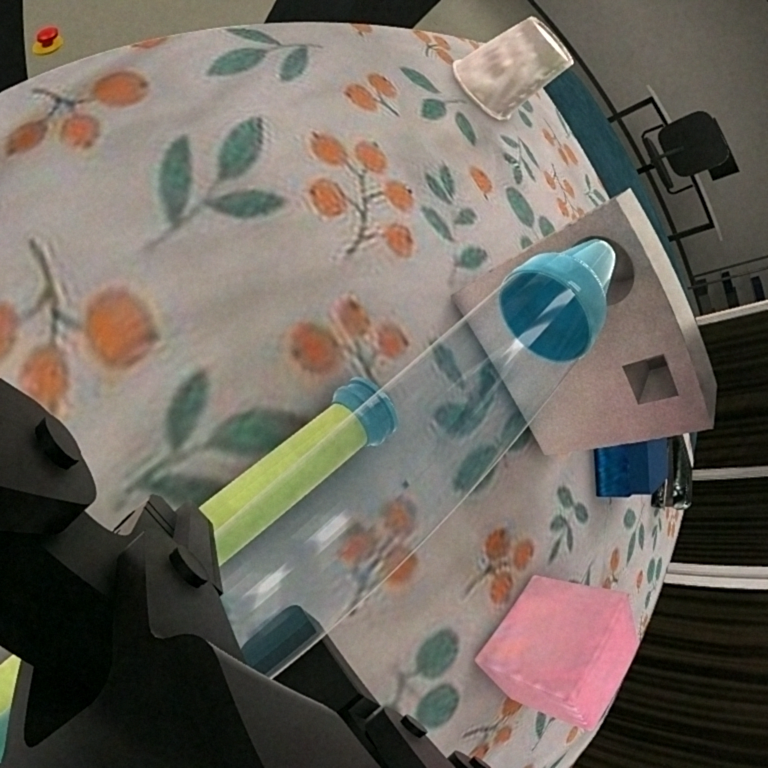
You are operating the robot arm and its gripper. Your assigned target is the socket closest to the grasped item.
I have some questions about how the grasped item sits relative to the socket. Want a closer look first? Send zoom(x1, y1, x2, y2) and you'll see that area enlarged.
zoom(370, 130, 750, 510)
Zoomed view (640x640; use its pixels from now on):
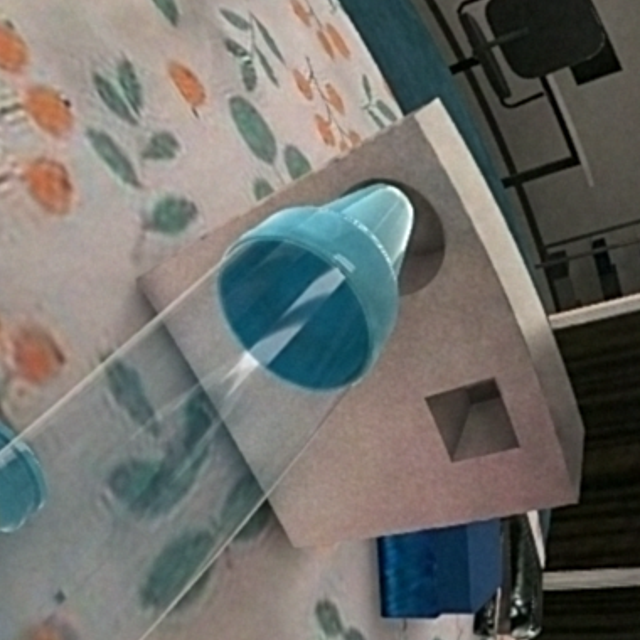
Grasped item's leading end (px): x=387, y=209

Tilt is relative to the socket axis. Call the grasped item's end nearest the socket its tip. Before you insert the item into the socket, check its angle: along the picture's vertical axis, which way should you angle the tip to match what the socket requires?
Down

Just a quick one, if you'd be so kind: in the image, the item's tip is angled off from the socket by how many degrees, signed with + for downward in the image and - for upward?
-10.8°
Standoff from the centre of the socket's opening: 22.9 mm
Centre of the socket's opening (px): x=386, y=238
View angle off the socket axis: 23.1°

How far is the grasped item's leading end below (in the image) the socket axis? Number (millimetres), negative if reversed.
-15.7

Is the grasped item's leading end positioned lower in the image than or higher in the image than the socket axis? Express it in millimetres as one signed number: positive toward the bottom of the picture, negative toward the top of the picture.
-15.7
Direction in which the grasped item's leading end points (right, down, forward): [0.71, -0.61, 0.36]

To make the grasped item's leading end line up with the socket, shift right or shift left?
Left

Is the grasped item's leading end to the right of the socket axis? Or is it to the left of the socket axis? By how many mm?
Right, 1.5 mm
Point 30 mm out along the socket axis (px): x=354, y=279

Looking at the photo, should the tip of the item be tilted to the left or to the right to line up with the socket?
To the left.

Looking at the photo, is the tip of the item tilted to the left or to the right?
To the right.
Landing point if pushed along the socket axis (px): x=408, y=185
